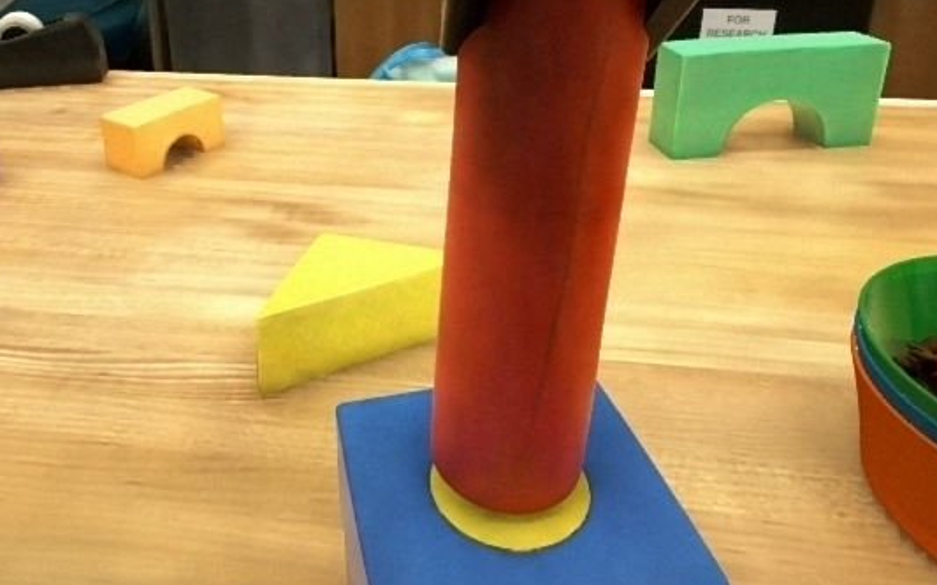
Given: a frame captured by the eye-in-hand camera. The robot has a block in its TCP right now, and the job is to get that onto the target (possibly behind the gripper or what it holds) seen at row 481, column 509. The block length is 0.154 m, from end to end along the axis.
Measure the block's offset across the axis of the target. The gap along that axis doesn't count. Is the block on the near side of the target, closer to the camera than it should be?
No
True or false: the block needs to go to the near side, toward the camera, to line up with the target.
True
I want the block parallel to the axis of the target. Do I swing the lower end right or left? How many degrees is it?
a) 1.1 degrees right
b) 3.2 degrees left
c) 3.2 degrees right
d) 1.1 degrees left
c
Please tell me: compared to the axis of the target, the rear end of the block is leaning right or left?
Right
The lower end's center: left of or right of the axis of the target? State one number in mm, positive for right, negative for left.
-1
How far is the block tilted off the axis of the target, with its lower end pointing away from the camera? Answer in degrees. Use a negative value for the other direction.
1.5
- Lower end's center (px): (504, 453)
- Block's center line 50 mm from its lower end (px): (524, 285)
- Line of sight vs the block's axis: 45.3 degrees
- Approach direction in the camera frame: [0.02, 0.93, 0.36]
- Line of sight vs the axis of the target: 45.1 degrees
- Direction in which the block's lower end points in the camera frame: [-0.04, 0.92, 0.39]
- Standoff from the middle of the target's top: 3 mm
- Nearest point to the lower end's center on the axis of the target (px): (510, 472)
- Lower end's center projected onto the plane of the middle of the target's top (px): (504, 462)
